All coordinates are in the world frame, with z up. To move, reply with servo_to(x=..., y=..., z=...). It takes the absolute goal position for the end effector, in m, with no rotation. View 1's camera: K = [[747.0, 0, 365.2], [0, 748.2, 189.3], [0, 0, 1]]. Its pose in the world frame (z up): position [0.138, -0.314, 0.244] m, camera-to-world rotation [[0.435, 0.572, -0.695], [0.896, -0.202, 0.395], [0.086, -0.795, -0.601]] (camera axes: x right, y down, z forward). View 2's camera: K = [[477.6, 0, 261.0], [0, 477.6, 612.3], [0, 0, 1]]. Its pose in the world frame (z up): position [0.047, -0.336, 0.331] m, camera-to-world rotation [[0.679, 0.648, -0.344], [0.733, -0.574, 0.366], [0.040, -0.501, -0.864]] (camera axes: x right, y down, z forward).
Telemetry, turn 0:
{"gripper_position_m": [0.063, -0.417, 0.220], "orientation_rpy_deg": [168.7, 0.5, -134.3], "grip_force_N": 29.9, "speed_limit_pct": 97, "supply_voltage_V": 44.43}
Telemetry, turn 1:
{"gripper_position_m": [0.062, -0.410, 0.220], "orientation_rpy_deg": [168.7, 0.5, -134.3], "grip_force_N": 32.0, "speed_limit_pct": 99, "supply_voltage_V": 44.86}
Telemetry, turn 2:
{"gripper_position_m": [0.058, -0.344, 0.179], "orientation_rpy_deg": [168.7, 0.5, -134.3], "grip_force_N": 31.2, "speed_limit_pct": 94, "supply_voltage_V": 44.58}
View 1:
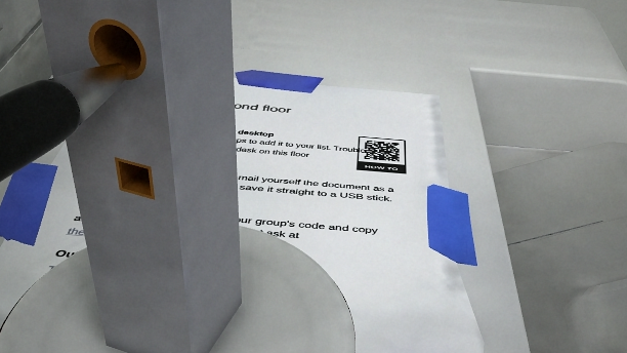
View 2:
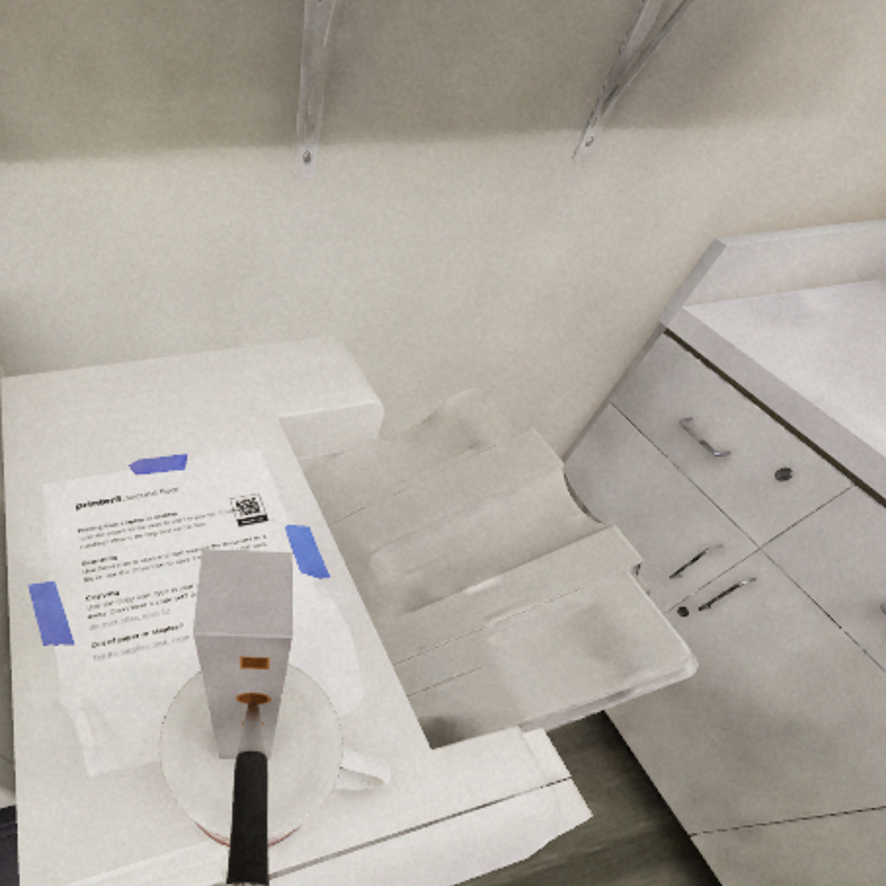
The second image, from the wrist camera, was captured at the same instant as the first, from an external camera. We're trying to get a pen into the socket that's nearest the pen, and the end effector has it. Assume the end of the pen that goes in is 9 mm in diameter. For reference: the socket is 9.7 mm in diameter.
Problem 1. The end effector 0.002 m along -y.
servo_to(x=0.058, y=-0.346, z=0.179)
